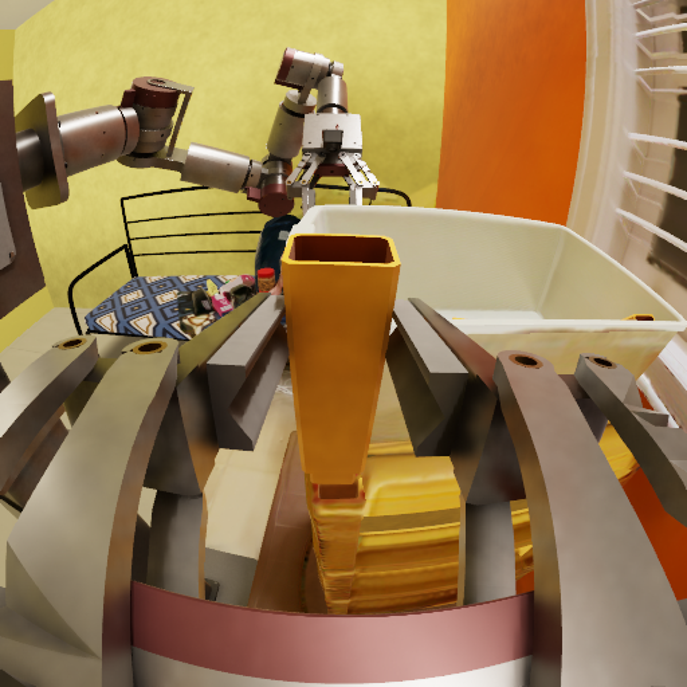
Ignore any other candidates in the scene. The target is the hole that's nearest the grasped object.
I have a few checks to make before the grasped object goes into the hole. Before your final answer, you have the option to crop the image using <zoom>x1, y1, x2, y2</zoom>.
<zoom>170, 300, 440, 570</zoom>
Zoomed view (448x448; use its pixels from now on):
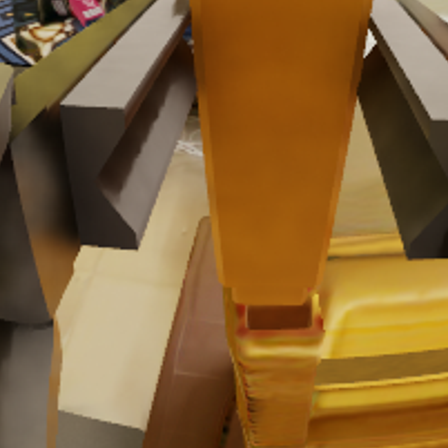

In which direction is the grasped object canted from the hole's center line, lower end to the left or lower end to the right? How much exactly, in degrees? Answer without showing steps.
left, 1°

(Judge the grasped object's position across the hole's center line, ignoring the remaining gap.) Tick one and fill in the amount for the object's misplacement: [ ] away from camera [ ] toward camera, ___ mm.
Toward camera, 7 mm

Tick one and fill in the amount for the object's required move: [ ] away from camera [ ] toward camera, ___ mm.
Away from camera, 7 mm

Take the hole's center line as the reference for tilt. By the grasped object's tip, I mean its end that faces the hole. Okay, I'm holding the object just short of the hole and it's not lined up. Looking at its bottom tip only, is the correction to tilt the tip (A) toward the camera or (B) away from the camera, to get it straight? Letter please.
A

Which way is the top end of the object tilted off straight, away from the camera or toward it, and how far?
Toward the camera, 7 degrees
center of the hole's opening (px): [279, 312]
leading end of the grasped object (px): [269, 285]
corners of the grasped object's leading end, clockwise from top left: [234, 265], [304, 266], [306, 305], [232, 303]
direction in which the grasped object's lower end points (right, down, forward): [-0.04, 0.75, 0.66]
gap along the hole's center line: 0.030 m
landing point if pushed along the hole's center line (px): [269, 325]
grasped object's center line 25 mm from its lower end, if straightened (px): [269, 243]
